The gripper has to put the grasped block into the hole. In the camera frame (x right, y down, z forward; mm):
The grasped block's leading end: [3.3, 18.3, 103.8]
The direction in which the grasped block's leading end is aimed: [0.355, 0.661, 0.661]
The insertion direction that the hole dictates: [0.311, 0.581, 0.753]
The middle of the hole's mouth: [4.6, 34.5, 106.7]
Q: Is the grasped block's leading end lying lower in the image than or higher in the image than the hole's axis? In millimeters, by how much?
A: Higher, 11 mm

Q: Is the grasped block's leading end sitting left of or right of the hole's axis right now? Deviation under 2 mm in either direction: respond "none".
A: Right

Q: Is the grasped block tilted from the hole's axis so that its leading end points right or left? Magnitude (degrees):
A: Right, 2.8°

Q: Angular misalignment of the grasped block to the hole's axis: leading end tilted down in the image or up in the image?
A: Down
